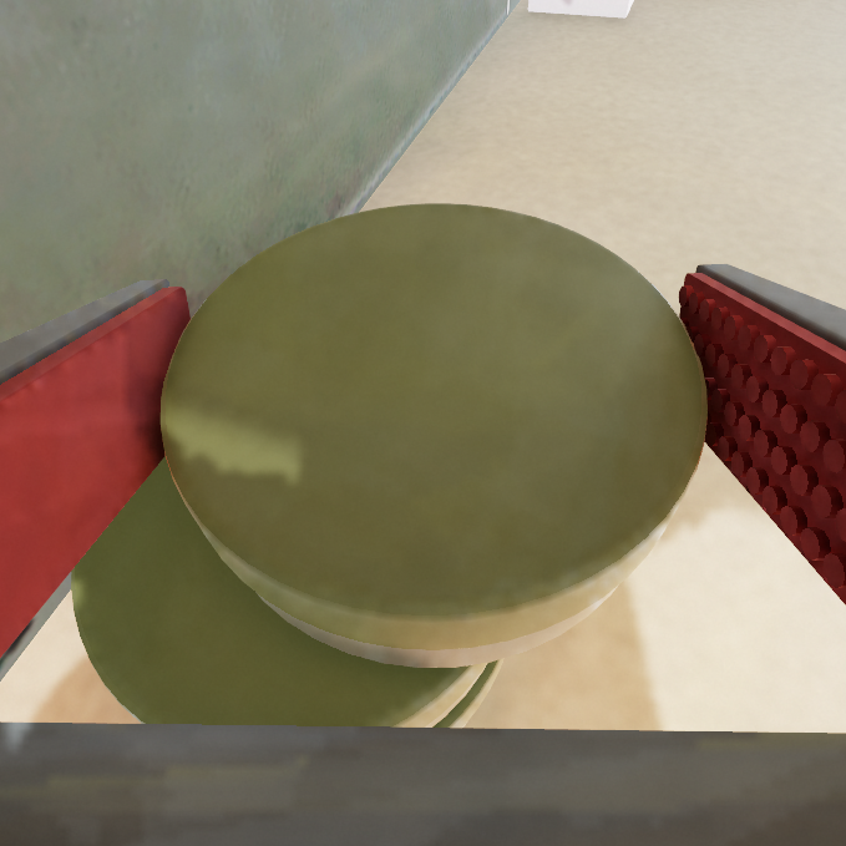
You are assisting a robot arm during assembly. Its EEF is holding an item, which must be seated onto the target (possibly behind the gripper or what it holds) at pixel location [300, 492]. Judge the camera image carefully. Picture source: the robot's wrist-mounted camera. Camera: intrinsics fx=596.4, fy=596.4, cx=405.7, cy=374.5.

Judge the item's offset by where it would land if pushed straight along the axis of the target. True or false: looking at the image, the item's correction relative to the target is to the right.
False
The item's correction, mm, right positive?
-24.1 mm
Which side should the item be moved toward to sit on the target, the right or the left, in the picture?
left
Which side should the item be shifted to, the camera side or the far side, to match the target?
The camera side, 3.1 mm.
